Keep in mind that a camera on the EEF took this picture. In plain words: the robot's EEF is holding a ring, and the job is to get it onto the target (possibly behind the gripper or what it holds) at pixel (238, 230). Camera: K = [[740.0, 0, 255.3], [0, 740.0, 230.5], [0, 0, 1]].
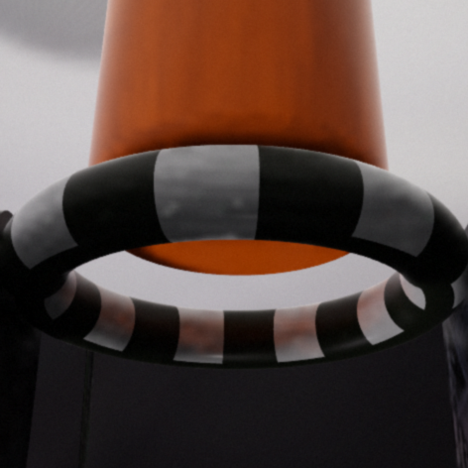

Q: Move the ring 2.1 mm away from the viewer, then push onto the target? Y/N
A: No. That move goes the wrong way. Move the ring 2.1 mm toward the viewer. Then push it straight on.

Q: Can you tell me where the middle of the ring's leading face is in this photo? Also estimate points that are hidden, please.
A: (236, 249)

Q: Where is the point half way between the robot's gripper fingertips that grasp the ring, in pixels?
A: (237, 209)

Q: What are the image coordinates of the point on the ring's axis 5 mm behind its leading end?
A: (236, 284)

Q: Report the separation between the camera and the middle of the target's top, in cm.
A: 9.8 cm

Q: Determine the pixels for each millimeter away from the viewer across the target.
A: 3.1

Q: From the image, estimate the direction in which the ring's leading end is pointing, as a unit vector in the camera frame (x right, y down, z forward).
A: [-0.01, -0.91, 0.42]

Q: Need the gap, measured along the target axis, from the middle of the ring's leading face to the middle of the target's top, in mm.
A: 1.9

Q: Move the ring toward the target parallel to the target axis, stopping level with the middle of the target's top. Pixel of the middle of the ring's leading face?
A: (236, 236)

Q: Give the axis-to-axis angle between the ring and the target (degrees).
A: 0
